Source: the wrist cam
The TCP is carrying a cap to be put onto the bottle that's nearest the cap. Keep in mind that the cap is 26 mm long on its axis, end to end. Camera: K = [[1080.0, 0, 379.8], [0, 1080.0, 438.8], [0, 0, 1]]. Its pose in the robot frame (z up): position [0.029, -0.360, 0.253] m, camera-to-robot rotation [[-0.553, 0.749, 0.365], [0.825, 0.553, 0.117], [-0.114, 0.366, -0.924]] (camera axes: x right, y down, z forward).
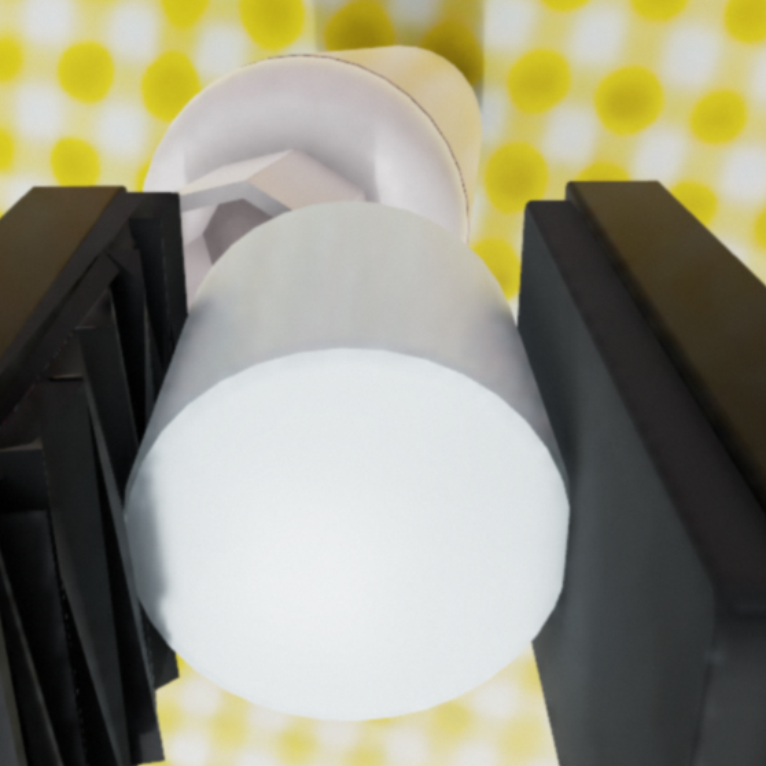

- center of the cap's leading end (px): (351, 363)
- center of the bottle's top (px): (231, 302)
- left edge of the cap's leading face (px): (183, 367)
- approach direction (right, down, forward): [0.11, -0.37, 0.92]
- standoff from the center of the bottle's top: 10 mm
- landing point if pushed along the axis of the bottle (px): (367, 329)

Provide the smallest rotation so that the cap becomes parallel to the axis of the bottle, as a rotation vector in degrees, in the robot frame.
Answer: [10, -1, 0]

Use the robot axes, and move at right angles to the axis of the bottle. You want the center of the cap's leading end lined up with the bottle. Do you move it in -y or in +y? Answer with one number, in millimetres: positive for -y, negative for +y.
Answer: 11

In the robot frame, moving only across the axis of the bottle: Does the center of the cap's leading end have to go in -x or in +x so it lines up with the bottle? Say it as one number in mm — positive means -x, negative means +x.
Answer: -5

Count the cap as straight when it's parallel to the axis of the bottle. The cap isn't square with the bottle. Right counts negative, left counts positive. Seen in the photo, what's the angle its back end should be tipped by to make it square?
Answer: 8°

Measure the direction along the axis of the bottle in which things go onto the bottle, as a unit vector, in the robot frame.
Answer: [0.00, 0.00, -1.00]

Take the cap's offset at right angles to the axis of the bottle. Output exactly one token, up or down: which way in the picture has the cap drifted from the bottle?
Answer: down

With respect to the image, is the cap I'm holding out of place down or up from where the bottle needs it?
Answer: down

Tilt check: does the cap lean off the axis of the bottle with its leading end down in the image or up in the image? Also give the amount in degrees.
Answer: up, 7 deg

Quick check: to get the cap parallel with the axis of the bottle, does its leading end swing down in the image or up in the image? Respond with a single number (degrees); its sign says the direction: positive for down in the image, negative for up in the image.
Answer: 7
